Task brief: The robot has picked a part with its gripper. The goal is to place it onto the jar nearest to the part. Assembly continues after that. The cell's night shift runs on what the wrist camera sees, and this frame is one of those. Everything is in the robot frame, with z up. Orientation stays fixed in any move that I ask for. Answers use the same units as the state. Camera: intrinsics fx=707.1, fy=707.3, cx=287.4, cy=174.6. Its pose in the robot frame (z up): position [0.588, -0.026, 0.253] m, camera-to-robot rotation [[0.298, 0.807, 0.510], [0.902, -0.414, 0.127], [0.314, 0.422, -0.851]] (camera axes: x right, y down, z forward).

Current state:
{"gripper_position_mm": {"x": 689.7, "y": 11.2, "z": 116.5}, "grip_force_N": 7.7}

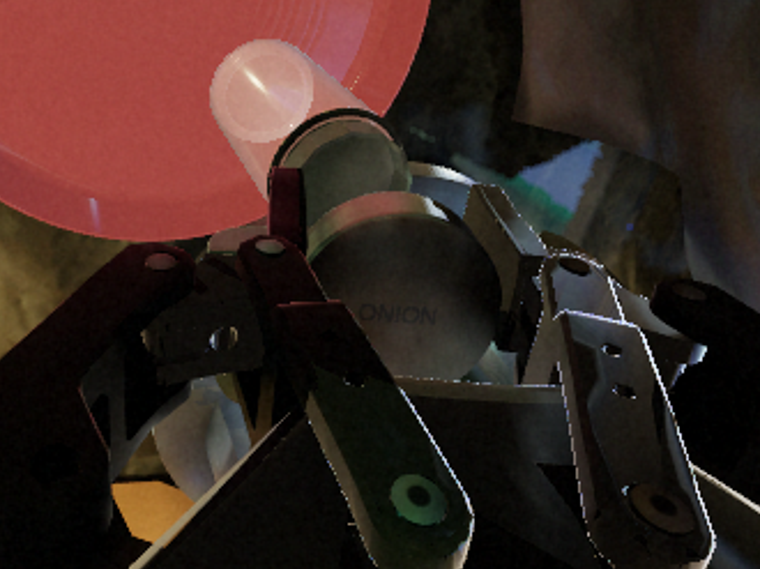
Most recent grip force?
7.7 N
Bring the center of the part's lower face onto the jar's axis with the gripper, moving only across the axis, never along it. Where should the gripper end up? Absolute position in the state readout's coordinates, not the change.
{"x": 695.4, "y": 21.0, "z": 116.5}
